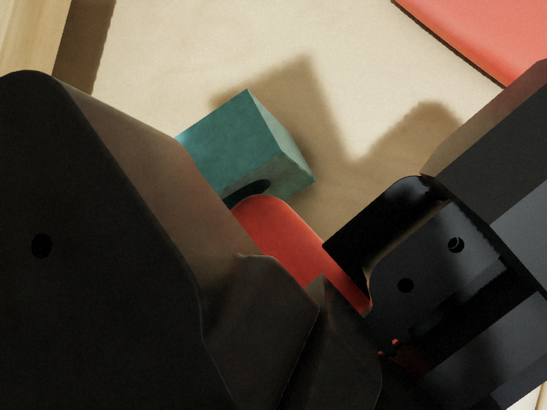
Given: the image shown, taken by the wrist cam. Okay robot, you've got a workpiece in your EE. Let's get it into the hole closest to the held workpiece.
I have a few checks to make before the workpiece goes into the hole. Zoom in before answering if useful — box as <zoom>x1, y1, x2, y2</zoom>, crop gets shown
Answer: <zoom>140, 160, 310, 330</zoom>
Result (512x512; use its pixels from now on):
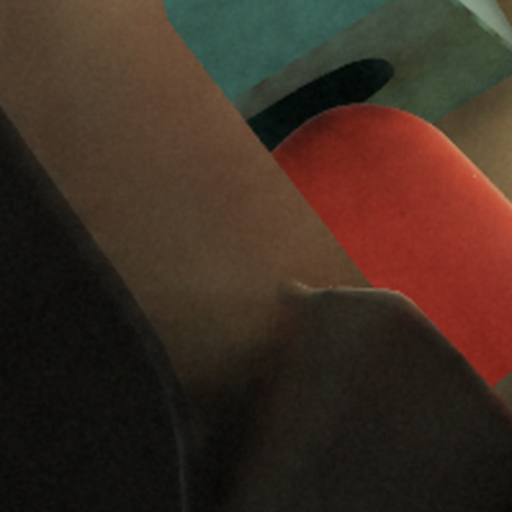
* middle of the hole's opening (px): [284, 125]
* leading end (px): [299, 141]
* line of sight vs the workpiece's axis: 67°
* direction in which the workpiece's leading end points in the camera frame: [-0.58, -0.73, 0.35]
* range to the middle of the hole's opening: 19.1 cm
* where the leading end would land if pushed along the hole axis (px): [292, 126]
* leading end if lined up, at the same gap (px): [292, 140]
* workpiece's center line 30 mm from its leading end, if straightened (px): [392, 322]

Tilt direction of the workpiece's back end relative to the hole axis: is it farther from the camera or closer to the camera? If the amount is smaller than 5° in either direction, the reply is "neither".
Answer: closer

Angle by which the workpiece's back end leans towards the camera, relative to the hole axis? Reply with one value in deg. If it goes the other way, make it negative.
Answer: 7

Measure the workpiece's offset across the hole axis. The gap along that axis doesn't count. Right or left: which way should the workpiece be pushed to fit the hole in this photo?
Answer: It should be pushed to the left.

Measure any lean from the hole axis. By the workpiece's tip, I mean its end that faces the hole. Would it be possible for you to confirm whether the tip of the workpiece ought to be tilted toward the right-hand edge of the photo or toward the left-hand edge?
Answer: It ought to be tilted toward the right-hand edge.

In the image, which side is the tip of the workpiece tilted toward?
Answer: Left

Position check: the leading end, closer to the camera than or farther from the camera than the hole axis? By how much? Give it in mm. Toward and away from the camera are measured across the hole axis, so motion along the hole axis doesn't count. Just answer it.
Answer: farther, 2.0 mm

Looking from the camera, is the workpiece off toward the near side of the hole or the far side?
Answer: Far side
